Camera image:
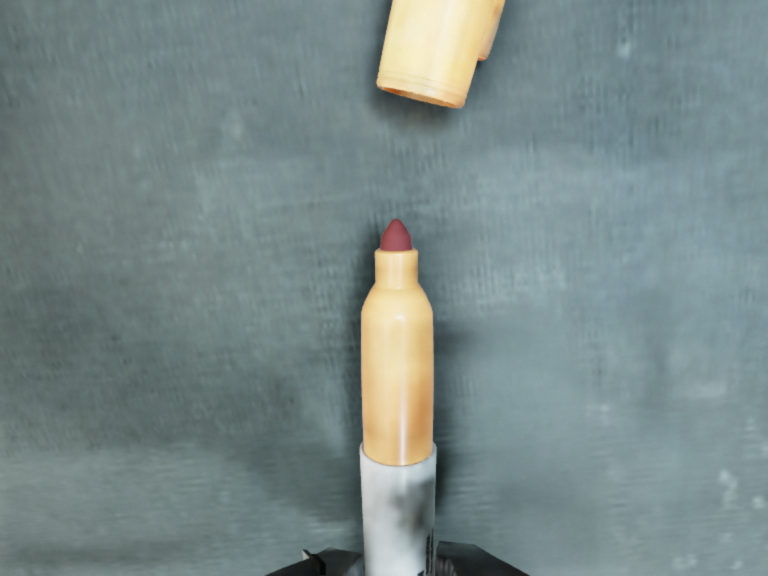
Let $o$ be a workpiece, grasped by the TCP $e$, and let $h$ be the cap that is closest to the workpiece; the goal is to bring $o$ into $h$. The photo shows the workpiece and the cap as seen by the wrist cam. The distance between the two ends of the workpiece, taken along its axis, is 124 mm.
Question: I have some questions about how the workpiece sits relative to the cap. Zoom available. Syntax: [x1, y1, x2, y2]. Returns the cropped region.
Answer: [220, 40, 680, 500]
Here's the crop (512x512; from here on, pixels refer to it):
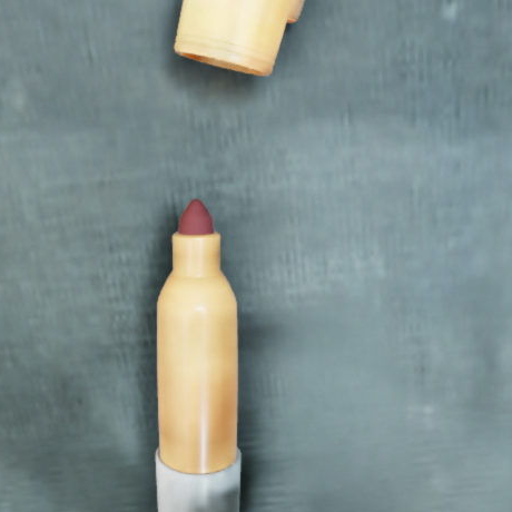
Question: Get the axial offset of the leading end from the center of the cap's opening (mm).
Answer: 17.1 mm
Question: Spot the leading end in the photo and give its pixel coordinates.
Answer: (196,198)
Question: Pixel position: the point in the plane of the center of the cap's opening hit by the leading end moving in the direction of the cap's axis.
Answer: (229,63)
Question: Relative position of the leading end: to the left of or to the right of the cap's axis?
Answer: right
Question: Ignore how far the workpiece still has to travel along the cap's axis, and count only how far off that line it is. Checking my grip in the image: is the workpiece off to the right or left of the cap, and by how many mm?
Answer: Right, 0.9 mm
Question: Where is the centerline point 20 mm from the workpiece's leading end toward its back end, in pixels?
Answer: (197,342)
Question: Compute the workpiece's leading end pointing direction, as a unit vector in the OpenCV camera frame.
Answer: [-0.01, -0.98, -0.22]
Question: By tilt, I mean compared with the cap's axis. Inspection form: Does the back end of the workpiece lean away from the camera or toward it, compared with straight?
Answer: The back end leans 5° toward the camera.
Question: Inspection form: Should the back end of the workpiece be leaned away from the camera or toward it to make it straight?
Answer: The back end should be leaned 5° away from the camera.
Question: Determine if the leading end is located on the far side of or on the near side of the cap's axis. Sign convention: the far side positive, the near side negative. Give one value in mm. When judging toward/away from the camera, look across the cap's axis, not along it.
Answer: -4.7
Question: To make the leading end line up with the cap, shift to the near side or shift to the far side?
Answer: far side
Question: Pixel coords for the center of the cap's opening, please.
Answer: (222,64)
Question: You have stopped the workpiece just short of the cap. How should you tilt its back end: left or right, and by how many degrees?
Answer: Left, 14°
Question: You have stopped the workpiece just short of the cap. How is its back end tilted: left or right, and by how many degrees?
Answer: Right, 14°
